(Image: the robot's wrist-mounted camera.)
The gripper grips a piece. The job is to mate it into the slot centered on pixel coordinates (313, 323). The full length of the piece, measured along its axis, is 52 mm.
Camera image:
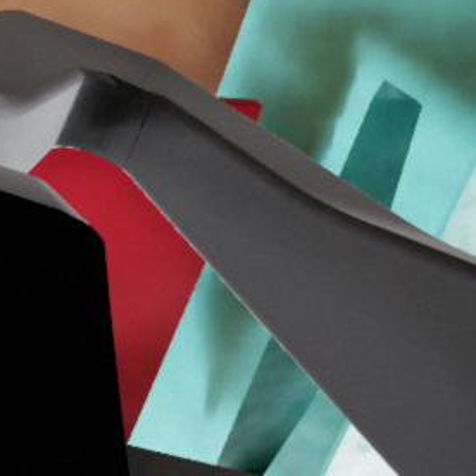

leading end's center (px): (188, 303)
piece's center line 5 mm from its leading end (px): (138, 296)
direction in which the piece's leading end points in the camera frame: [0.89, 0.19, 0.41]
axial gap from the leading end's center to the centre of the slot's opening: 9 mm
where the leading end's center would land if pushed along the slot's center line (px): (264, 295)
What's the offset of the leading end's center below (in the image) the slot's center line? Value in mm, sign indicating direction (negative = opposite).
-3
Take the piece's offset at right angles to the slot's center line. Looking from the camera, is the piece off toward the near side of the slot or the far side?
Far side
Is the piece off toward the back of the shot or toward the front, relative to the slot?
Toward the back
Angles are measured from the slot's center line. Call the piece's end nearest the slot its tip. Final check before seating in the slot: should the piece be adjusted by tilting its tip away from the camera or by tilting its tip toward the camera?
It should be adjusted by tilting its tip 11° away from the camera.
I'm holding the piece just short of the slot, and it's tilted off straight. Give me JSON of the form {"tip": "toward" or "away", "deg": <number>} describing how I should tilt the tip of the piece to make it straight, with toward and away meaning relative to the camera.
{"tip": "away", "deg": 11}
